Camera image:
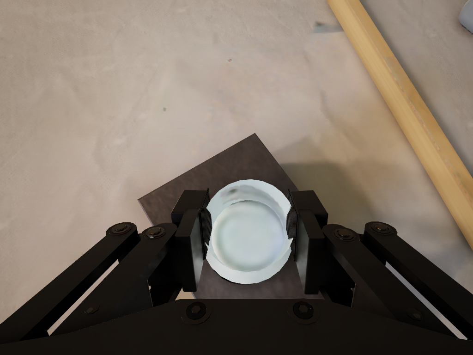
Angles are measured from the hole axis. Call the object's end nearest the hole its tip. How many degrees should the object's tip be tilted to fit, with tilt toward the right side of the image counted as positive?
-8°

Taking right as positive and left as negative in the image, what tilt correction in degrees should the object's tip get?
-8°

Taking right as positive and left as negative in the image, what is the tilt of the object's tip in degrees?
8°
